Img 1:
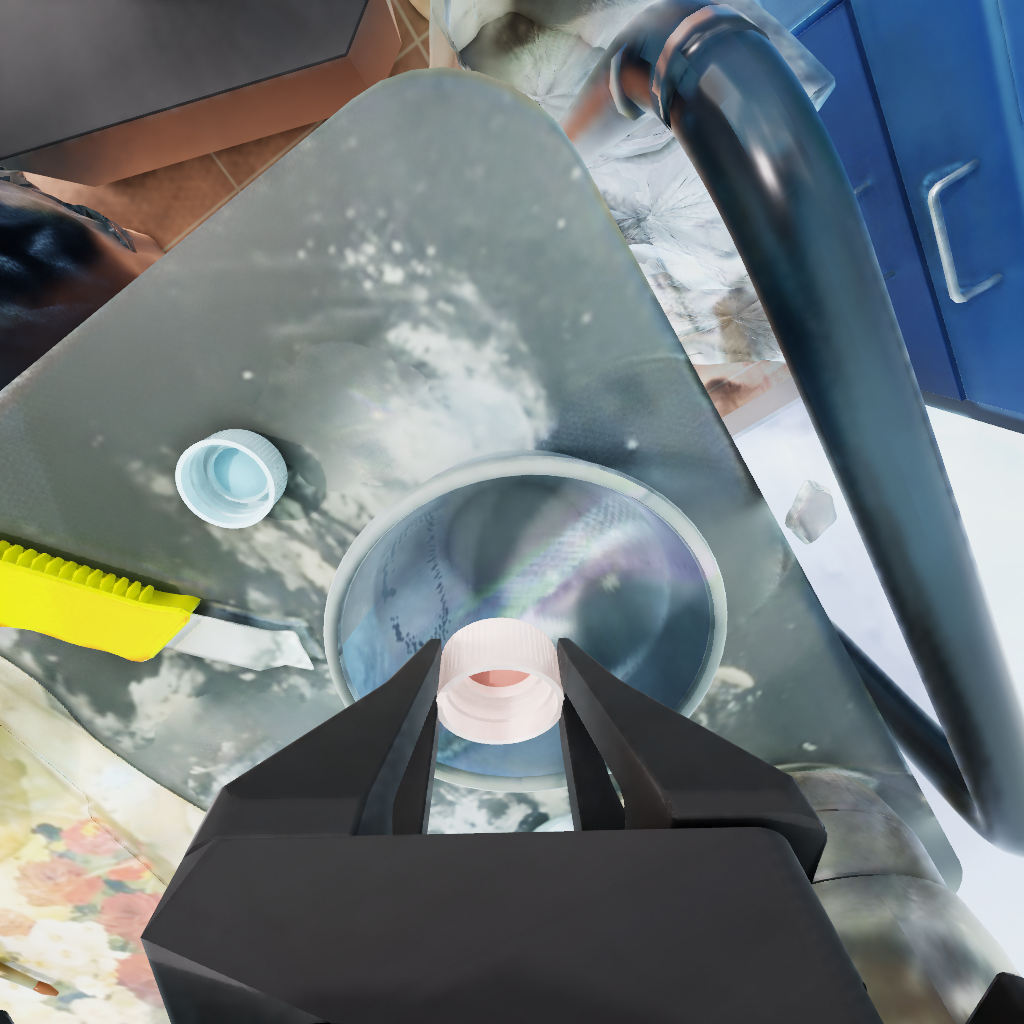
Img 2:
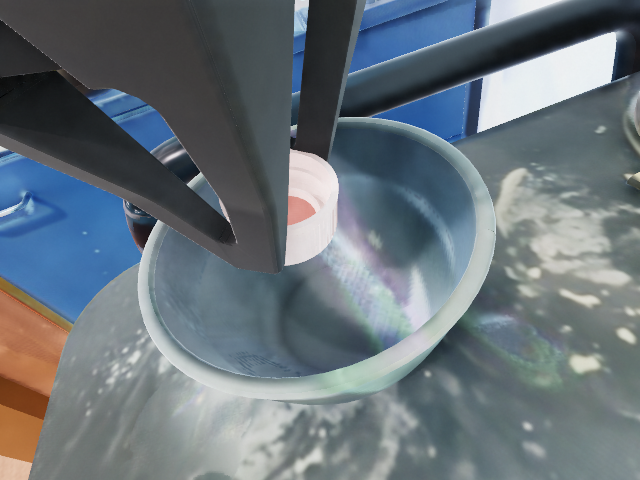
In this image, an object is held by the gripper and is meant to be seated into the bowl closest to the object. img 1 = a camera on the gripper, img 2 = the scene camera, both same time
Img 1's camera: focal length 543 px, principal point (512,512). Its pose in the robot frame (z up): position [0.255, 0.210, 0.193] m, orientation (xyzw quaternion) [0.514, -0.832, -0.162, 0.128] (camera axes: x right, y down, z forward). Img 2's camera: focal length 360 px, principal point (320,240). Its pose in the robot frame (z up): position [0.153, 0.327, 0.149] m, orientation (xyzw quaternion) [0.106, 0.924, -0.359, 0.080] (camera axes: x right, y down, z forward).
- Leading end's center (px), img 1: (499,655)
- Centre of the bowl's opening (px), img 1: (528,652)
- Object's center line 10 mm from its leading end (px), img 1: (499,686)
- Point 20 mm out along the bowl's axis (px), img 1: (534,705)
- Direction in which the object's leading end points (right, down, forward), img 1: [-0.04, -0.57, 0.82]
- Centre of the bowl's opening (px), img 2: (302,213)
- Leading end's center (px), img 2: (285,225)
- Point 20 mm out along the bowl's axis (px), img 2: (283,162)
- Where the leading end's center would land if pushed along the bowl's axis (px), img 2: (288,232)
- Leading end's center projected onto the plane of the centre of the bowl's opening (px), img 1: (498,648)
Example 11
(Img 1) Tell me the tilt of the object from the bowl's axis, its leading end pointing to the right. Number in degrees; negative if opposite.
+1
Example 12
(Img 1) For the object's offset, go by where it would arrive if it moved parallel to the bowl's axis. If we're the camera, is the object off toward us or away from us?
toward us
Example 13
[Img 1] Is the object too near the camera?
Yes
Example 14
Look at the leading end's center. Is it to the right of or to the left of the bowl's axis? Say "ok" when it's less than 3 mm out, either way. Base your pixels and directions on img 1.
Left
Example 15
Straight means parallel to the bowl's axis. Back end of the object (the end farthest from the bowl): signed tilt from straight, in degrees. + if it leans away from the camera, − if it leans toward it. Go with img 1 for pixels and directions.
11°
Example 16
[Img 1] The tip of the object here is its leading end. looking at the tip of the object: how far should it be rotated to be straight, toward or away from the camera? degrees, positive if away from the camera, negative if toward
+11°
